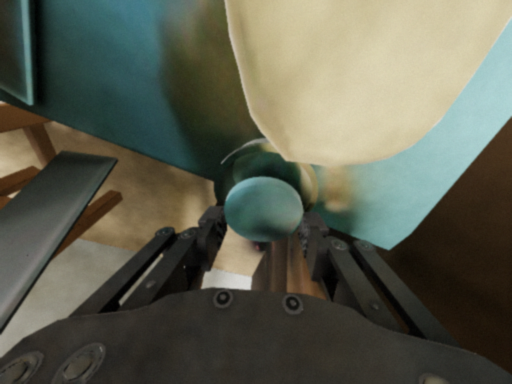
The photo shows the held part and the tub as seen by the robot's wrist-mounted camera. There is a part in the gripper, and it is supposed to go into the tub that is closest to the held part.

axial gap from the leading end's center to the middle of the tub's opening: 17 mm
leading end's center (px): [263, 205]
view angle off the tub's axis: 37°
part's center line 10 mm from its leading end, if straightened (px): [262, 218]
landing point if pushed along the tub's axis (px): [264, 189]
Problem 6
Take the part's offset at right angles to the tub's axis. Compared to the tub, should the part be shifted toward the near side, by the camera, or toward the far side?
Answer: Toward the far side, 5 mm.
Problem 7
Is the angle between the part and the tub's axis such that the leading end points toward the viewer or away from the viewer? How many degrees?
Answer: 2° toward
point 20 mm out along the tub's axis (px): [262, 215]
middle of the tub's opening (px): [264, 195]
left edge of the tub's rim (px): [219, 191]
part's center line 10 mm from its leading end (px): [262, 218]
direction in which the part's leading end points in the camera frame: [0.07, -0.62, 0.78]
